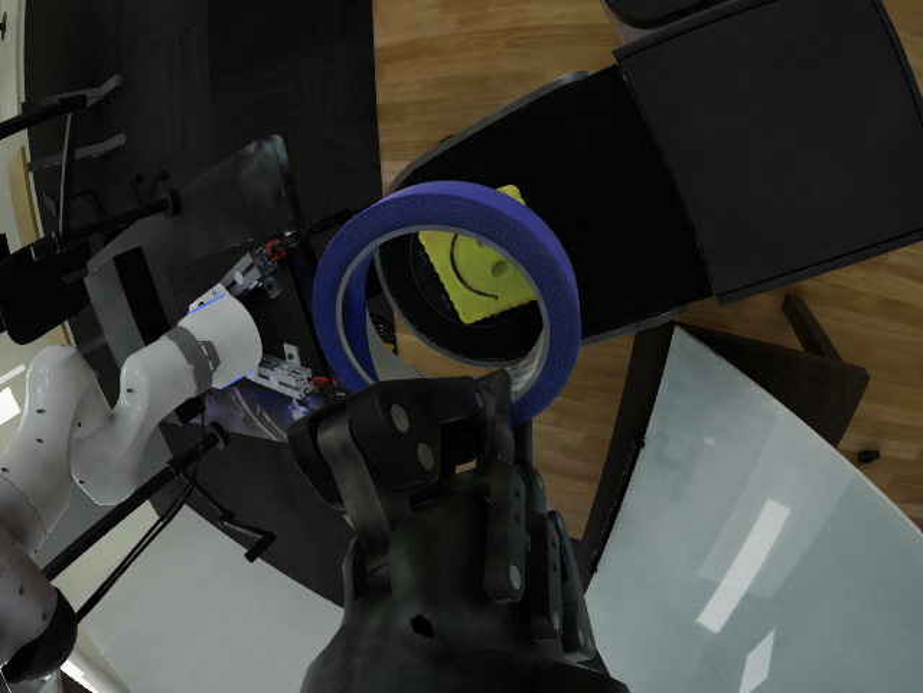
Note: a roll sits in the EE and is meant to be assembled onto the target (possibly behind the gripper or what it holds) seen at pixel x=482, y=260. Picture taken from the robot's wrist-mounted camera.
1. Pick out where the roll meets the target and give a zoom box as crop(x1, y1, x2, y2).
crop(290, 110, 630, 450)
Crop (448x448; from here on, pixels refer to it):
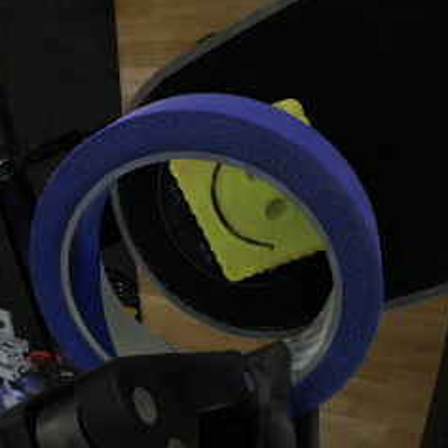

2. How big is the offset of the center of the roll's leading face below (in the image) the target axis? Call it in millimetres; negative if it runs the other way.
13

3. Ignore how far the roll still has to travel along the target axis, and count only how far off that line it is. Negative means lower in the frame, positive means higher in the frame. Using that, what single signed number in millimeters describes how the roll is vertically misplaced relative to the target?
-13 mm

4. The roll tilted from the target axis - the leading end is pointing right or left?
left

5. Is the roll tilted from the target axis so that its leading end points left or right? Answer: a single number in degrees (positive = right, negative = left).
-14.0

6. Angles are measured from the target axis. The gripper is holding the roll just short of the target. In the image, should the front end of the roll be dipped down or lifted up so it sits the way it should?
down
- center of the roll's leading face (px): (213, 256)
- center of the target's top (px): (253, 198)
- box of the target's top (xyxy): [164, 98, 350, 286]
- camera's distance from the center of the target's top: 19.8 cm
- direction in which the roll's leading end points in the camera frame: [0.20, -0.50, 0.84]
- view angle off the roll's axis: 28.4 degrees
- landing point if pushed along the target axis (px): (244, 232)
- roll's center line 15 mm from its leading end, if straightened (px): (190, 274)
